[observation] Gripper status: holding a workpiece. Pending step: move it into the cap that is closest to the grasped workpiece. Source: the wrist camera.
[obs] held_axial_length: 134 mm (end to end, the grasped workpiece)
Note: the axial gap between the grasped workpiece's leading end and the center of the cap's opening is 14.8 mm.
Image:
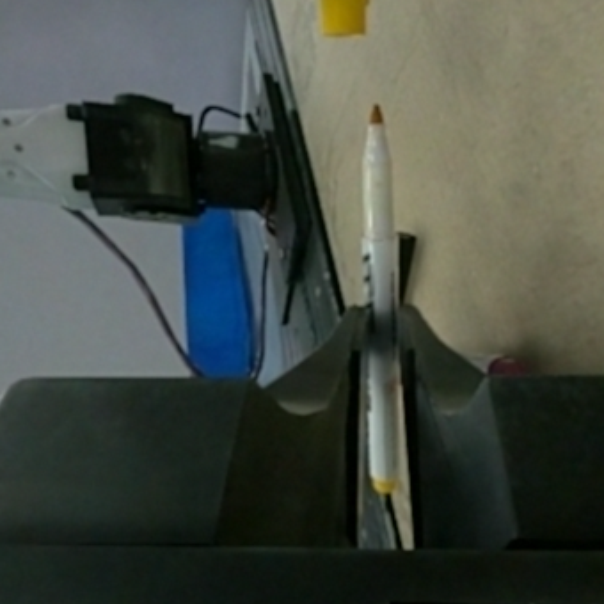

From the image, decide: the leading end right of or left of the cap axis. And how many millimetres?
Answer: right, 7.3 mm

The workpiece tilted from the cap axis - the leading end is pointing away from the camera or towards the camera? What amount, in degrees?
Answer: towards, 2°

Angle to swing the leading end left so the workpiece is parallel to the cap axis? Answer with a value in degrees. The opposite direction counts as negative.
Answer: -1

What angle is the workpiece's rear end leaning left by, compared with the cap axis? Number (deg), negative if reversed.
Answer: -1

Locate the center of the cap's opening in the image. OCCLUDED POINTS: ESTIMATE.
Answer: (344, 35)

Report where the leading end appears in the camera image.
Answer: (376, 103)

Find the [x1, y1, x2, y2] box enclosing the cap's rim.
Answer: [325, 34, 363, 36]

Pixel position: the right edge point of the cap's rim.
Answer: (363, 35)

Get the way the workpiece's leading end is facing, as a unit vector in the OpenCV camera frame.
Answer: [-0.02, -0.87, -0.50]

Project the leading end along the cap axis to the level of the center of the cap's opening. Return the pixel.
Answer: (375, 34)

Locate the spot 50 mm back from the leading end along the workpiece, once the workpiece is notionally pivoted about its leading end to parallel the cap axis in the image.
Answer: (378, 289)
